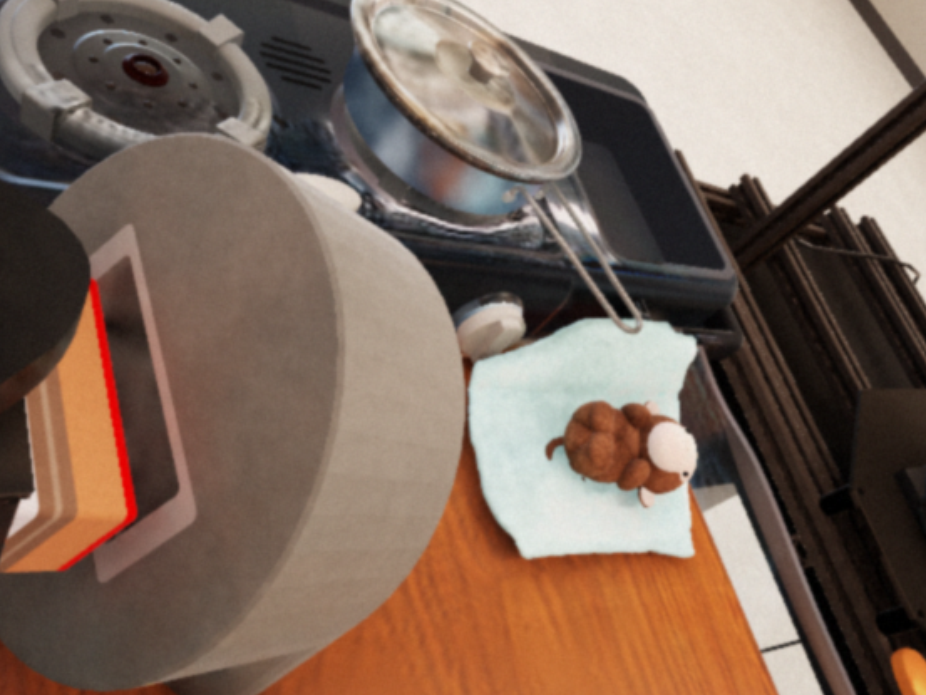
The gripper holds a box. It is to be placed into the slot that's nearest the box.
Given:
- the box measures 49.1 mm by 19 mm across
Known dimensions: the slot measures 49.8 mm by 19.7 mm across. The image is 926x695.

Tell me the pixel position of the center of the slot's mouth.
[116, 393]

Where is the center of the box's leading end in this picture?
[84, 418]

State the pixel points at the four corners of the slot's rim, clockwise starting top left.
[60, 305], [129, 253], [182, 498], [102, 546]

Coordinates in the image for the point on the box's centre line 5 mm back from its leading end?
[56, 413]

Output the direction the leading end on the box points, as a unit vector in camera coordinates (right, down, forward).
[0.41, 0.20, 0.89]

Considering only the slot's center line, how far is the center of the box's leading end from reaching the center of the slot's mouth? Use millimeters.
2.8 mm

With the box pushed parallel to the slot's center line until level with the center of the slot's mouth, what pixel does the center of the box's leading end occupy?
[100, 420]

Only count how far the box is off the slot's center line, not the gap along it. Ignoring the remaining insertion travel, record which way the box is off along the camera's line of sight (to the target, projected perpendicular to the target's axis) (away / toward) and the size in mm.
Away, 2.6 mm

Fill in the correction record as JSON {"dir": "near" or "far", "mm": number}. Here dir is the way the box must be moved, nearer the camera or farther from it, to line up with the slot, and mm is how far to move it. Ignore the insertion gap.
{"dir": "near", "mm": 2.6}

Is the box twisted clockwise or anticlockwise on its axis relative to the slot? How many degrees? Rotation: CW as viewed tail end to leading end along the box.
anticlockwise, 1°

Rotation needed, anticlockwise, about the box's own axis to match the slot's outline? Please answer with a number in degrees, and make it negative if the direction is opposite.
-1

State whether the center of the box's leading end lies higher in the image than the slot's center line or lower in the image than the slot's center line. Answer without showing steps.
lower

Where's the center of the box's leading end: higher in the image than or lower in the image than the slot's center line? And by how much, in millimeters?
lower, 5.2 mm

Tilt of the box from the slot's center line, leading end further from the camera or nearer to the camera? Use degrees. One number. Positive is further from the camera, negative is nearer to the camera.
-1

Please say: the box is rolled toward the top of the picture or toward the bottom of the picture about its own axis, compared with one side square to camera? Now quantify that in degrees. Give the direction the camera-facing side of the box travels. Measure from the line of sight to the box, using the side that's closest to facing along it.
up, 34°

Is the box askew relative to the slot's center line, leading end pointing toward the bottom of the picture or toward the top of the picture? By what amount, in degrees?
down, 1°

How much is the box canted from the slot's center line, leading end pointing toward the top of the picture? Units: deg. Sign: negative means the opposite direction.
-1
